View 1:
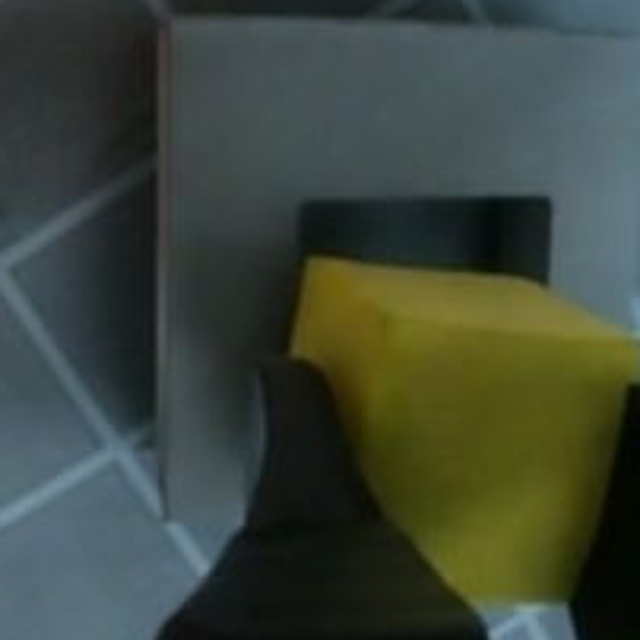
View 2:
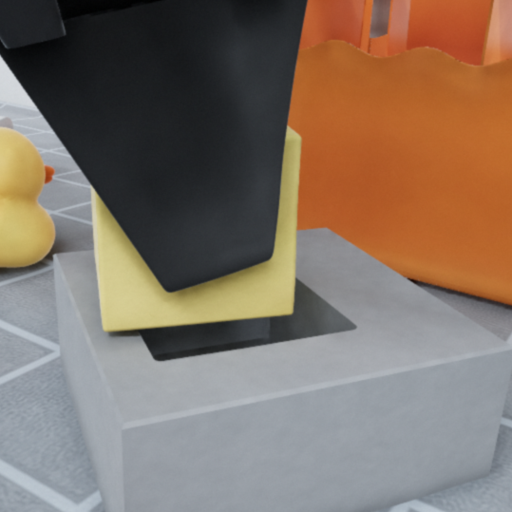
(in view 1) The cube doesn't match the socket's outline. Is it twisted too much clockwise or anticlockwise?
clockwise
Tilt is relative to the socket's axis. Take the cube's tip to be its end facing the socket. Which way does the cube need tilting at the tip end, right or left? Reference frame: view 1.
Right
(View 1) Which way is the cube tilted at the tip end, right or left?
Left
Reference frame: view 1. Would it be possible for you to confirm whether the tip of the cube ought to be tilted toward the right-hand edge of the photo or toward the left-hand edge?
It ought to be tilted toward the right-hand edge.
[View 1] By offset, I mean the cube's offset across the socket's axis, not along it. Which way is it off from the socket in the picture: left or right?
Left
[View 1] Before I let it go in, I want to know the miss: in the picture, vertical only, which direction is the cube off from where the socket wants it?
Down
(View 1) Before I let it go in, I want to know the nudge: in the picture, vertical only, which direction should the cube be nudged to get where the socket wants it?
Up
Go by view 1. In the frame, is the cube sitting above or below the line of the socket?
Below
